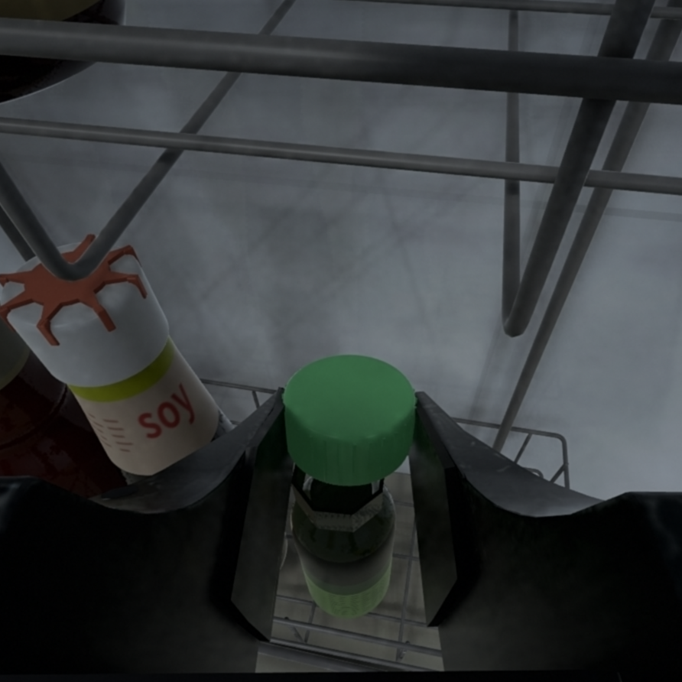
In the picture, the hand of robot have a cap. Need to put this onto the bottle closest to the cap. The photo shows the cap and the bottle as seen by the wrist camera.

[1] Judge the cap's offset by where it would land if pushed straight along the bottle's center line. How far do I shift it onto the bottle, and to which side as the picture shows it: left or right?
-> 3.6 mm to the left

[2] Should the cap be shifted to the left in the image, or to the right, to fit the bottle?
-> It should be shifted to the left.

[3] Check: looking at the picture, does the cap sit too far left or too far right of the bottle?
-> Too far right

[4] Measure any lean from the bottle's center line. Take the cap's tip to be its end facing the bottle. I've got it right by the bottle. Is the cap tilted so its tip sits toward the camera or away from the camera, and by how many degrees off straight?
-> Tip toward the camera, 13.3°

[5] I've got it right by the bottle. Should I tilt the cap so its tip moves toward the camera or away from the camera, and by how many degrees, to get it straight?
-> Tip away from the camera, 13.3°

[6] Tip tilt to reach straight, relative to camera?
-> 13.3° away from the camera.

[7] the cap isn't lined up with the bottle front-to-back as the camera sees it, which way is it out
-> back, away from the camera

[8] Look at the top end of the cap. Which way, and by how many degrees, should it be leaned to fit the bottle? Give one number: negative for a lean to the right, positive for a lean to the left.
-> +3.5°
